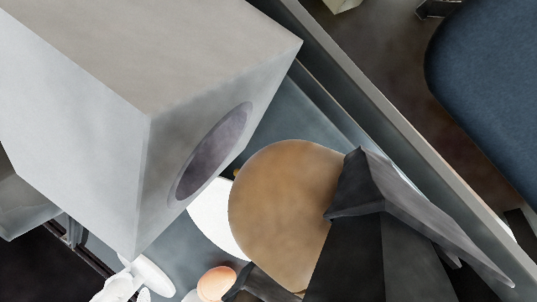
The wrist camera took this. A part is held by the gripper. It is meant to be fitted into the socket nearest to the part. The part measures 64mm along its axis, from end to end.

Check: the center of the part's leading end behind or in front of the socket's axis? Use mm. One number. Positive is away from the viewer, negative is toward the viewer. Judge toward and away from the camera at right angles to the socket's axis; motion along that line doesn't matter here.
-24.8
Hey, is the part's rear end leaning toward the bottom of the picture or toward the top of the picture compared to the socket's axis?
up
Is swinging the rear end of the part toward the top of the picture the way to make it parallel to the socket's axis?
no
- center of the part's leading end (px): (234, 170)
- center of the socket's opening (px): (214, 156)
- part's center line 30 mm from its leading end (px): (314, 217)
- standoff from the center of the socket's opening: 13.5 mm
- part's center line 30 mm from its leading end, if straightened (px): (310, 226)
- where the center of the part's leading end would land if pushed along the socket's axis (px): (200, 146)
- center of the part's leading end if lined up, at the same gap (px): (239, 175)
